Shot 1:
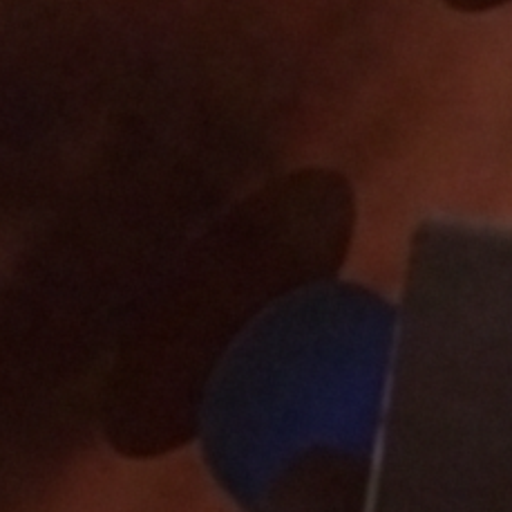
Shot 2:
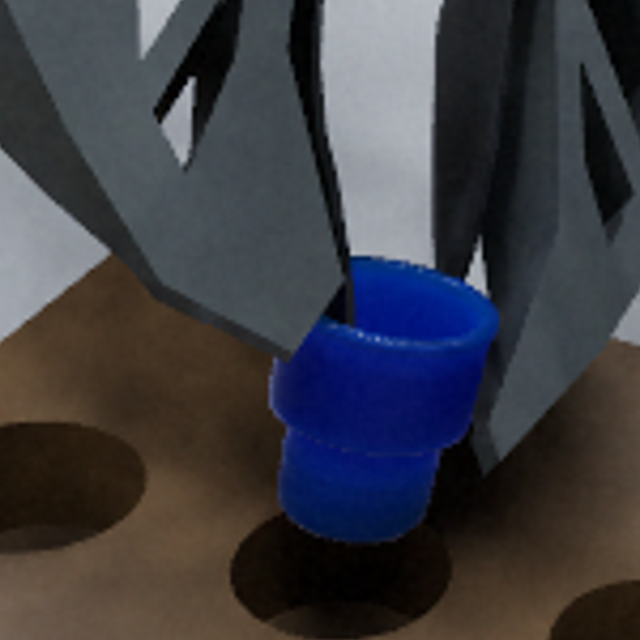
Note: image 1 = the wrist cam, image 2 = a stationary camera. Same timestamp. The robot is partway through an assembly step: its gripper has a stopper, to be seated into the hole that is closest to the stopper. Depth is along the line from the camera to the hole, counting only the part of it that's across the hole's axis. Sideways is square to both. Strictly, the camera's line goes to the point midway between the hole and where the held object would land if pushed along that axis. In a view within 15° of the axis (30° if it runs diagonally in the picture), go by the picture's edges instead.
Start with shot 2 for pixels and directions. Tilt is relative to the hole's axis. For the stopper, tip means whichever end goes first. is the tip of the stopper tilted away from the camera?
no

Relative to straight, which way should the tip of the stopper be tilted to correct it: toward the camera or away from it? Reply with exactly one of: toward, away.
away

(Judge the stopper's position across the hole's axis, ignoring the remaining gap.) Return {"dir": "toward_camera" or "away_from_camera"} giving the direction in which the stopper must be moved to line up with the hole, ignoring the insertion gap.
{"dir": "toward_camera"}

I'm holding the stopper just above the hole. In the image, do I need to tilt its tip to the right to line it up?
Yes
